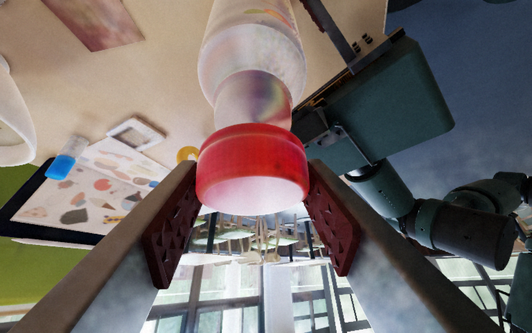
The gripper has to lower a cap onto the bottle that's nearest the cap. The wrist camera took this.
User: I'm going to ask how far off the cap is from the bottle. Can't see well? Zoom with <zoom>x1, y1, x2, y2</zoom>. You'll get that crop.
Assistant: <zoom>180, 0, 400, 220</zoom>
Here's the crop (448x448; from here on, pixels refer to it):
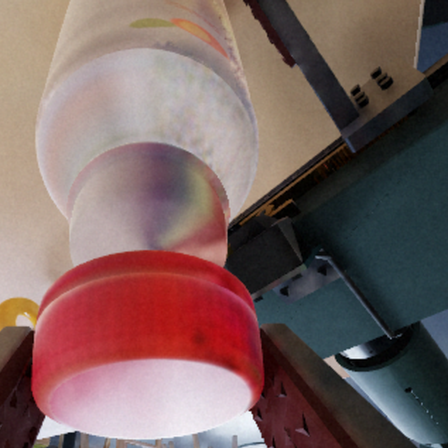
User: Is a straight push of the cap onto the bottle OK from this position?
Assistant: Not yet. Shift the cap 1.5 mm further from the camera. Then push it straight on.
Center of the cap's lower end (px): (148, 325)
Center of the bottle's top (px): (149, 259)
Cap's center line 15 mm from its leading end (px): (150, 395)
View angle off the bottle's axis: 45 degrees
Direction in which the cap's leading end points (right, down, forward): [-0.06, -0.84, 0.53]
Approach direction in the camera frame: [-0.04, -0.84, 0.54]
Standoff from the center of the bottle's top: 19.5 mm
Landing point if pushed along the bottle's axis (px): (149, 254)
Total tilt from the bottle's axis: 1 degree
